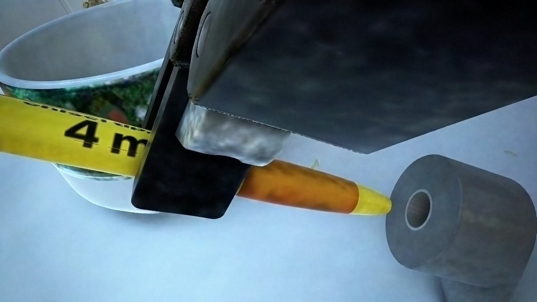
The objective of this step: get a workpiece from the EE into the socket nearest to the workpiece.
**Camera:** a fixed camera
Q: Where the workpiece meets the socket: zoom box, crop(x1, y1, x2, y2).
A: crop(280, 102, 480, 302)
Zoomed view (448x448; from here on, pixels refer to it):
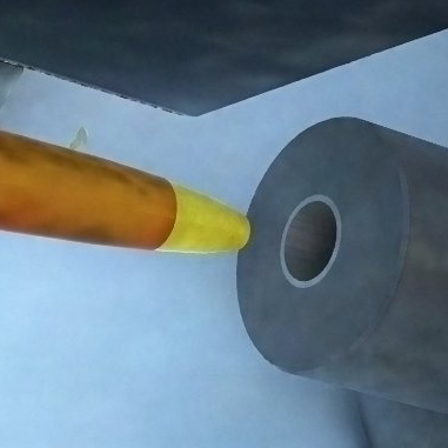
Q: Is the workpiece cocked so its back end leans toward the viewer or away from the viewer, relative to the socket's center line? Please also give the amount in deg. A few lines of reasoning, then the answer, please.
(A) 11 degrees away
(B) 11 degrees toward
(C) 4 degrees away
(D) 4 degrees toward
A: If it were straight, the workpiece would be seen about 60° from end-on
It's seen about 49° from end-on
Its back end leans 60 - 49 = 11° toward the viewer, so its leading end points away from the viewer
Answer: B
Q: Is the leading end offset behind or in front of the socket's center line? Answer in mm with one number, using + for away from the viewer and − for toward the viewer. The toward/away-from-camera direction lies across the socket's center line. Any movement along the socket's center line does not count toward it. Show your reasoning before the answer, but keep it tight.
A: Leading end at x=239, y=232, socket at x=309, y=240
Gap along the axis ≈ 10.4 mm
Pushed straight in, it lands at x=303, y=250
Its miss has a component of 3.0 px away from the viewer
Scale that way ≈ 4.26 px/mm
Offset = 3.0 / 4.26 = 0.7 mm
Answer: 0.7
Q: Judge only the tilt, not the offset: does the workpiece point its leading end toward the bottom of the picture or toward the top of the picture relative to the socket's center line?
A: up
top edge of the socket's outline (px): x=320, y=200
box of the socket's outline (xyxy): [284, 200, 336, 281]
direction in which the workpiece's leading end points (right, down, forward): [0.89, 0.22, 0.40]
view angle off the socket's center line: 56 degrees
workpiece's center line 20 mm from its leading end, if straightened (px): x=110, y=194
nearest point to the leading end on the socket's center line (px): x=245, y=221
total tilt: 12 degrees
